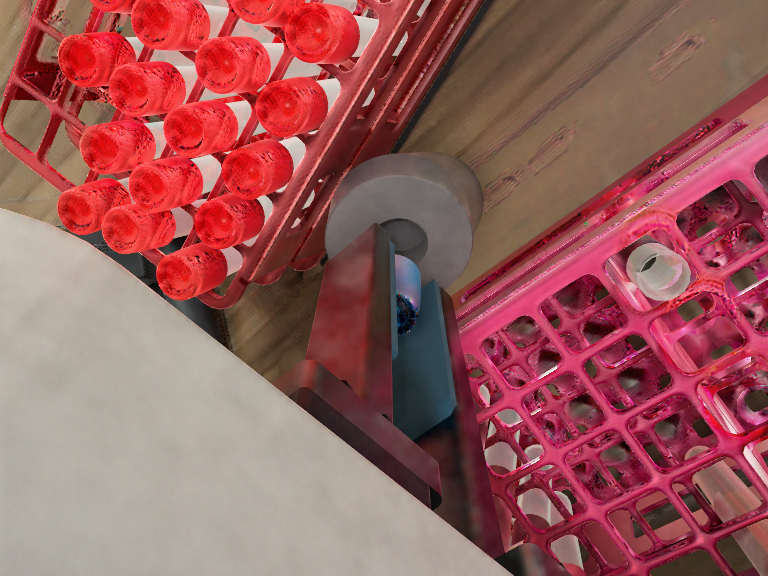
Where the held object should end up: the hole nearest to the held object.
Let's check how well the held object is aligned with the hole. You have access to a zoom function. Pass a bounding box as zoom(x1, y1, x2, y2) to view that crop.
zoom(320, 160, 460, 300)
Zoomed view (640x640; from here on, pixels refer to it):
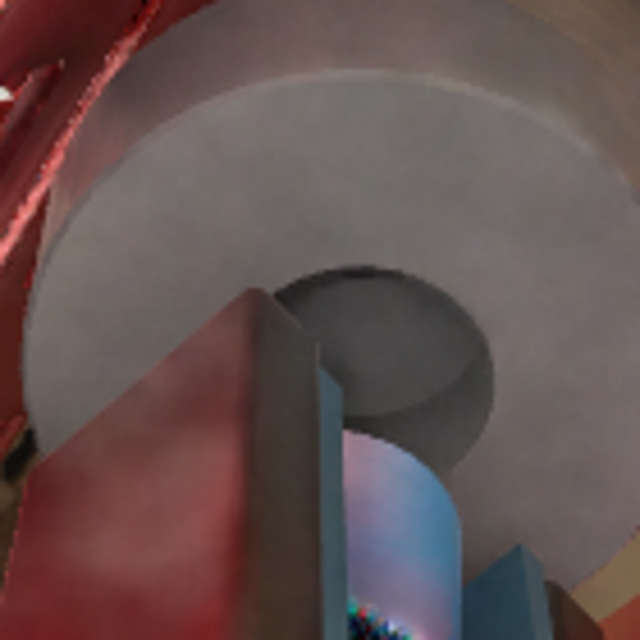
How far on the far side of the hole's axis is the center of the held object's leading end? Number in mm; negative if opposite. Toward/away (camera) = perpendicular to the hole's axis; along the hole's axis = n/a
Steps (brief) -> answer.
Leading end at (329, 542), hole at (360, 385)
Gap along the axis ≈ 19.5 mm
Pushed straight in, it lands at (333, 380)
Its miss has a component of 4.6 px closer to the camera
Scale that way ≈ 12.7 px/mm
Offset = 4.6 / 12.7 = 0.4 mm
Final answer: -0.4
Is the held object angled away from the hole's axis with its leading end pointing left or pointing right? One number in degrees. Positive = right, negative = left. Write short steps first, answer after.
Leading end at (329, 542)
10 mm back along its center line: (324, 630)
If it were straight, that would be at (327, 637)
The difference has a component of 3.3 px left
At about 16.9 px/mm, that's 3.3 / 16.9 = 0.2 mm
Its back end leans asin(0.2 / 10) = 1° that way, so its leading end points right
Final answer: 1
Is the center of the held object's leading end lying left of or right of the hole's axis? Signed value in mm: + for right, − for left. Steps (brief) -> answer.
Leading end at (329, 542), hole at (360, 385)
Gap along the axis ≈ 19.5 mm
Pushed straight in, it lands at (333, 380)
Its miss has a component of 26.3 px left
Scale that way ≈ 14.78 px/mm
Offset = 26.3 / 14.78 = 1.8 mm
Final answer: -1.8
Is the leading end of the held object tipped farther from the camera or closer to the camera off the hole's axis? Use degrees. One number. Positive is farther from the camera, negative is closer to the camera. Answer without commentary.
3
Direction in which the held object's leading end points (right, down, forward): [0.04, -0.53, 0.85]
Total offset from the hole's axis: 1.8 mm
